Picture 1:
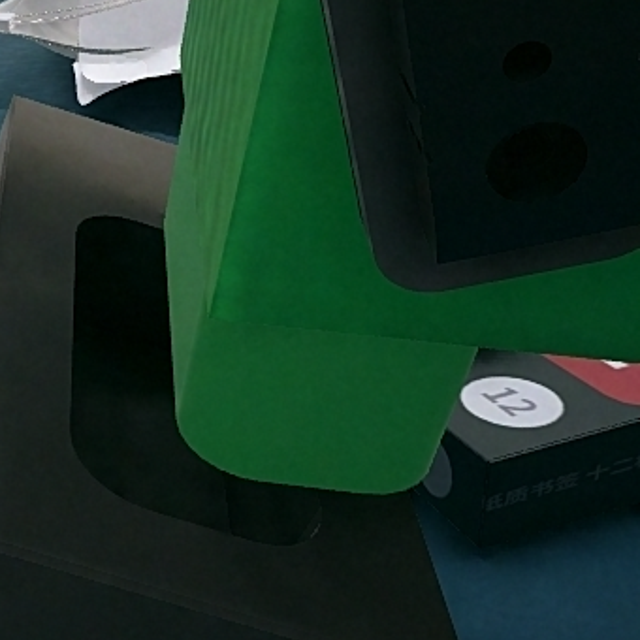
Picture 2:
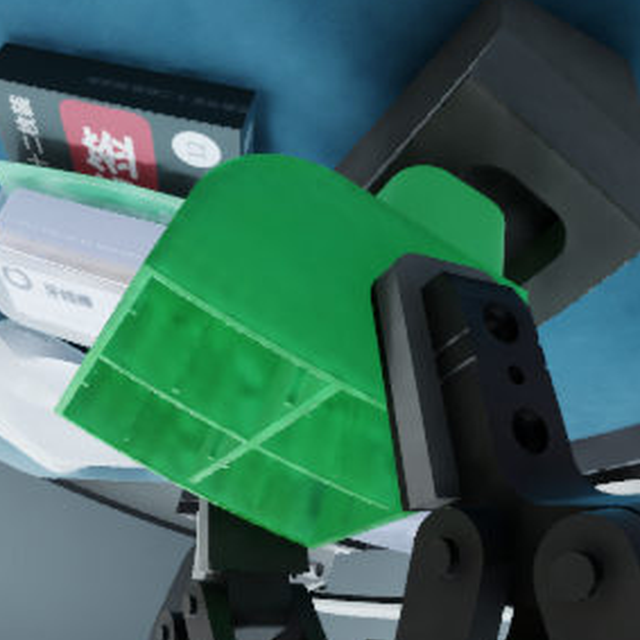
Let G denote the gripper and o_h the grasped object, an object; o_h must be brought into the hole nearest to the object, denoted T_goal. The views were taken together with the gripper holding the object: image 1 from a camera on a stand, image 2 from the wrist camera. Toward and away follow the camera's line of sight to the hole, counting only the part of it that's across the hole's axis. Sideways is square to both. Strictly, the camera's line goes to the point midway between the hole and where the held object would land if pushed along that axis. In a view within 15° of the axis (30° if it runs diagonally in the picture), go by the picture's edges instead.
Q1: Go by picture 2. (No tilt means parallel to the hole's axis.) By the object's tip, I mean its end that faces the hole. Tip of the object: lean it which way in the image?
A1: Right
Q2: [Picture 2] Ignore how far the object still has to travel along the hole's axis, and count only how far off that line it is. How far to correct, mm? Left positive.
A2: -13 mm
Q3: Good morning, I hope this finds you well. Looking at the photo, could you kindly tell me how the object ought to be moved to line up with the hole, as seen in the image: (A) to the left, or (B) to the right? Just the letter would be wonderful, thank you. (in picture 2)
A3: B
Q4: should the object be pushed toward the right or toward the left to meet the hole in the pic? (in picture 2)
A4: toward the right
